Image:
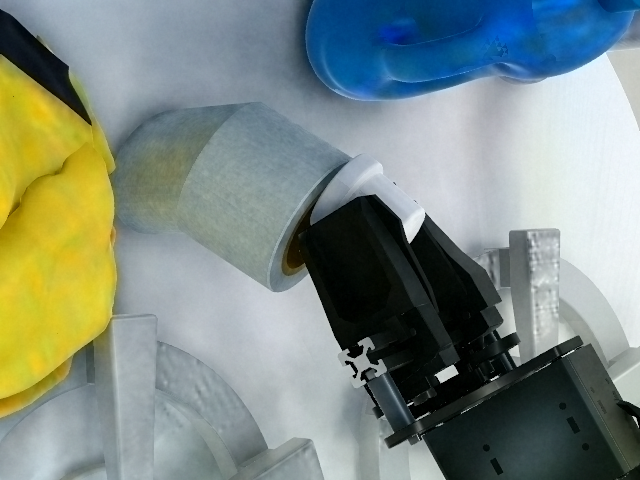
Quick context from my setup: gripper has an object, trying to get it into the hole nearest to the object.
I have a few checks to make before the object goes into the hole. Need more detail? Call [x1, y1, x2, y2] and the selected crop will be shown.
[180, 0, 510, 330]
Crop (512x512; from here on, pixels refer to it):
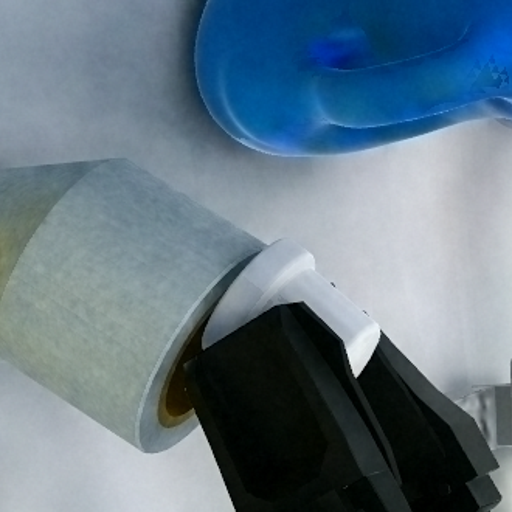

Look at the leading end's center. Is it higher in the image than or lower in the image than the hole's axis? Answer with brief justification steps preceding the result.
Leading end at [245, 293], hole at [211, 352]
Gap along the axis ≈ 1.9 mm
Pushed straight in, it lands at [237, 288]
Its miss has a component of 68.2 px toward the top of the picture
Scale that way ≈ 5.54 px/mm
Offset = 68.2 / 5.54 = 12.3 mm
So: Higher

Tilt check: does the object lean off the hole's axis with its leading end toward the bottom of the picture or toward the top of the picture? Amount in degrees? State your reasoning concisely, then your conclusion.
Leading end at [245, 293]
10 mm back along its center line: [288, 326]
If it were straight, that would be at [291, 322]
The difference has a component of 4.9 px toward the bottom of the picture
At about 5.61 px/mm, that's 4.9 / 5.61 = 0.9 mm
Its back end leans asin(0.9 / 10) = 5° that way, so its leading end points toward the top of the picture
So: 5° up

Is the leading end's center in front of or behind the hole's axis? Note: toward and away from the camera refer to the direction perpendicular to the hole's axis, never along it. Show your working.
Leading end at [245, 293], hole at [211, 352]
Gap along the axis ≈ 1.9 mm
Pushed straight in, it lands at [237, 288]
Its miss has a component of 12.4 px toward the viewer
Scale that way ≈ 1.72 px/mm
Offset = 12.4 / 1.72 = 7.2 mm
So: In front

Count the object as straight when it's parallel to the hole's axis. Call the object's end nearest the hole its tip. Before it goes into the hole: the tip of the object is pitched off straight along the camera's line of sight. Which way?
Toward the lens

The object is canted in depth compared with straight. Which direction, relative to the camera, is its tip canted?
Toward the camera
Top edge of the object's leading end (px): [289, 237]
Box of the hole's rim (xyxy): [165, 287, 255, 416]
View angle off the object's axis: 75°
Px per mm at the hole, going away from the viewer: 1.7
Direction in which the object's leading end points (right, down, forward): [-0.76, -0.60, 0.25]
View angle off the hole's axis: 72°
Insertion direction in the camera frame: [-0.80, -0.52, 0.30]
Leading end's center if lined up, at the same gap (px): [219, 357]
